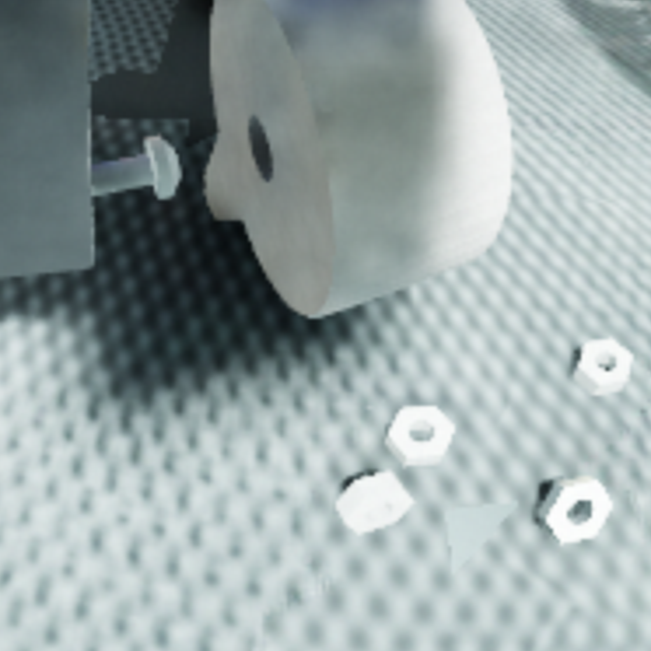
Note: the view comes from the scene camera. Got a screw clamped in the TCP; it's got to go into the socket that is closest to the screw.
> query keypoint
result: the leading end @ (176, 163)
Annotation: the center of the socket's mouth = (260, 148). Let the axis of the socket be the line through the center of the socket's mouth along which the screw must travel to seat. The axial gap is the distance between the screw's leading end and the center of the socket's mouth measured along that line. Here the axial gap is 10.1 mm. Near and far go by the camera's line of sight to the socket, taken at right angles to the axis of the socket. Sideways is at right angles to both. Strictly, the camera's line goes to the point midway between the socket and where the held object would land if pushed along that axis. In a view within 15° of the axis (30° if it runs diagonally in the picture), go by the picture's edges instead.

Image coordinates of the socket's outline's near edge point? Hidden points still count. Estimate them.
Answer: (269, 146)

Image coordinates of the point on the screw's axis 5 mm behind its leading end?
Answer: (130, 173)

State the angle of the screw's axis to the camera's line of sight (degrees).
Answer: 81 deg

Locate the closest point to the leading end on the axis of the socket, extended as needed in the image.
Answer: (173, 167)

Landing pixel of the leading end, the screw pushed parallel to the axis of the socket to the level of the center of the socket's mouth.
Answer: (266, 143)

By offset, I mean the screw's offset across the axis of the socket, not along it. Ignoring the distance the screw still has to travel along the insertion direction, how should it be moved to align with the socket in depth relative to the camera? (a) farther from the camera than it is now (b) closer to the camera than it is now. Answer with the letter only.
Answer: a

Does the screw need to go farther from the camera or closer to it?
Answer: Farther from the camera, by 3 mm.
